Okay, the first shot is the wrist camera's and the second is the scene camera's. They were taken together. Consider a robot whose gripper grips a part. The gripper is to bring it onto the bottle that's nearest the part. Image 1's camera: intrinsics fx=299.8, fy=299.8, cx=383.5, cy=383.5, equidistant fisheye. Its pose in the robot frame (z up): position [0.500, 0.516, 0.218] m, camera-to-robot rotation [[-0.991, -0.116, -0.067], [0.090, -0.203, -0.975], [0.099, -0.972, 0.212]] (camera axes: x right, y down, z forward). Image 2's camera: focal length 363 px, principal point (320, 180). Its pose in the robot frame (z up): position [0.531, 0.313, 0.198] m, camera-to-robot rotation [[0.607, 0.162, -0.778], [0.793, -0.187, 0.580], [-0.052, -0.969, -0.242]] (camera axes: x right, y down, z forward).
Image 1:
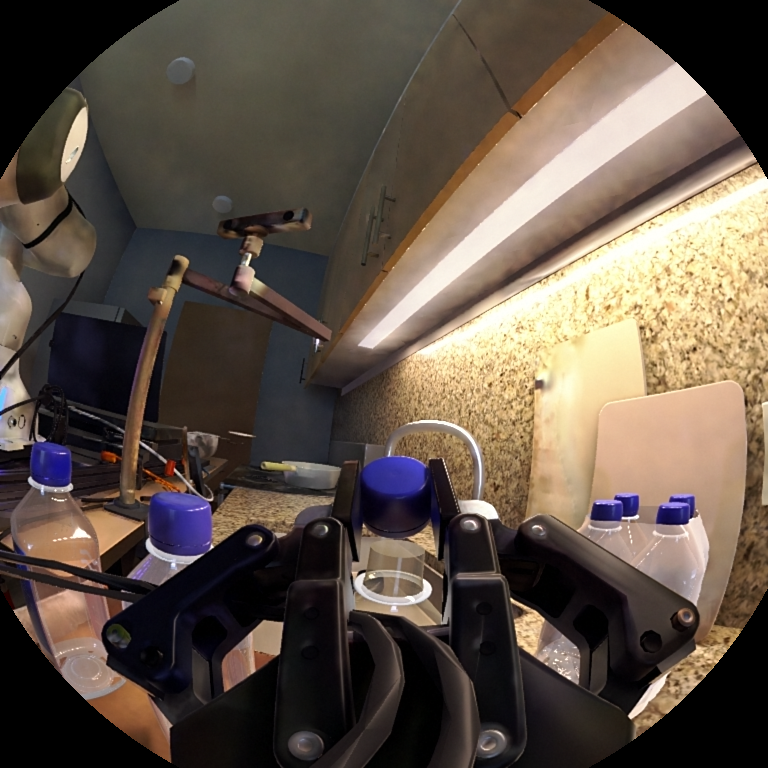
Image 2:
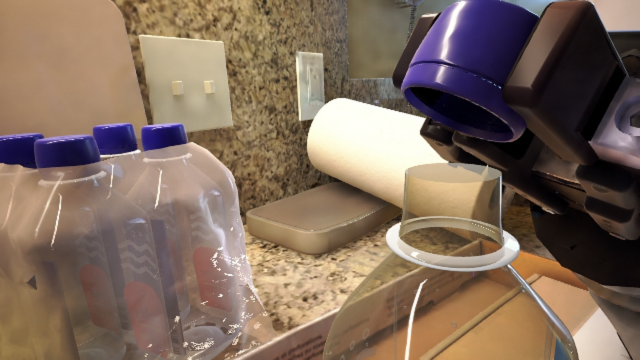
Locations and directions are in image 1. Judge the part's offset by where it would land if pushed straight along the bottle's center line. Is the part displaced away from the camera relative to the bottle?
Yes
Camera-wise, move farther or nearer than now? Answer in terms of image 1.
Nearer
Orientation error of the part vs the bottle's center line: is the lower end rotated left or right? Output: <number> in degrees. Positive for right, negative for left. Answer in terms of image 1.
5
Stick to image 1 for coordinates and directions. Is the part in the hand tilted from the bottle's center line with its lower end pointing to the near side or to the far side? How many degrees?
32° to the far side
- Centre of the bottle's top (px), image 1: (397, 547)
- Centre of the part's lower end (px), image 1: (396, 514)
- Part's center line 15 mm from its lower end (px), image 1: (395, 487)
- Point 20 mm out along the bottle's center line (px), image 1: (402, 502)
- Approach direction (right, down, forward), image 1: [-0.10, 0.97, -0.21]
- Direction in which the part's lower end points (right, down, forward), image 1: [0.04, 0.95, 0.32]
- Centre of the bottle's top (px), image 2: (451, 171)
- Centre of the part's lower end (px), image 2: (455, 115)
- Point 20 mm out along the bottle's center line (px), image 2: (454, 90)
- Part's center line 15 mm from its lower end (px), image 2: (485, 58)
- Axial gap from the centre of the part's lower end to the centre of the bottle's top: 14.4 mm
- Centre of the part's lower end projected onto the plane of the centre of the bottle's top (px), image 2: (453, 173)
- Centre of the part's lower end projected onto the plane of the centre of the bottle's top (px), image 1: (392, 546)
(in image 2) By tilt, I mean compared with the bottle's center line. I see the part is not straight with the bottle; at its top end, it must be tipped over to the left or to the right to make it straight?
It must be tipped to the left.
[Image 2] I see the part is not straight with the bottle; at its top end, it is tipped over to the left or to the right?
It is tipped to the right.
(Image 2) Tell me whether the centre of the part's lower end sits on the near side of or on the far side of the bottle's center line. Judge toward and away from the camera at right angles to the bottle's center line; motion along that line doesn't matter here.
Near side
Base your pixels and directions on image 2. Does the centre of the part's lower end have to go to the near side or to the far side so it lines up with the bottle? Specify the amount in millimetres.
2.7 mm to the far side
